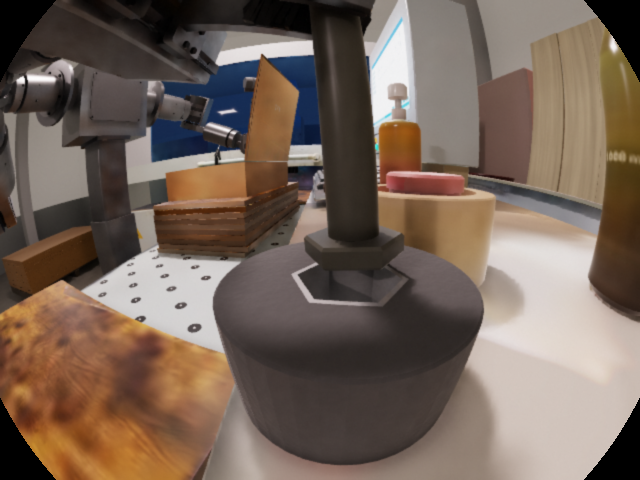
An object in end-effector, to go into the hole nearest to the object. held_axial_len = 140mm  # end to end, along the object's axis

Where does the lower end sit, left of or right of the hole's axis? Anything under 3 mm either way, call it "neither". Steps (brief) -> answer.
Lower end at [354, 253], hole at [349, 277]
Gap along the axis ≈ 6.6 mm
Pushed straight in, it lands at [353, 271]
Its miss has a component of 4.1 px right
Scale that way ≈ 2.93 px/mm
Offset = 4.1 / 2.93 = 1.4 mm
Answer: neither

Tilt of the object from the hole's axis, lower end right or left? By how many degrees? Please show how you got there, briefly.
Lower end at [354, 253]
50 mm back along its center line: [345, 102]
If it were straight, that would be at [354, 102]
The difference has a component of 9.0 px left
At about 3.18 px/mm, that's 9.0 / 3.18 = 2.8 mm
Its upper end leans asin(2.8 / 50) = 3° that way, so its lower end points right
Answer: right, 3 deg

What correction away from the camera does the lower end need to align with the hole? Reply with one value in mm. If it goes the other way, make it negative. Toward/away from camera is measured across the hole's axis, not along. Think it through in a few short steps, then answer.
Lower end at [354, 253], hole at [349, 277]
Gap along the axis ≈ 6.6 mm
Pushed straight in, it lands at [353, 271]
Its miss has a component of 5.9 px away from the camera
Scale that way ≈ 1.25 px/mm
Offset = 5.9 / 1.25 = 4.7 mm
Answer: -4.7

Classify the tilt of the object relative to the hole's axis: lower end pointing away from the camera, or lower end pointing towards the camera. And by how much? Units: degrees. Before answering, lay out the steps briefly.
Lower end at [354, 253]
50 mm back along its center line: [345, 102]
If it were straight, that would be at [354, 102]
The difference has a component of 0.1 px away from the camera
At about 0.77 px/mm, that's 0.1 / 0.77 = 0.1 mm
Its upper end leans asin(0.1 / 50) = 0° that way
Answer: 0 deg
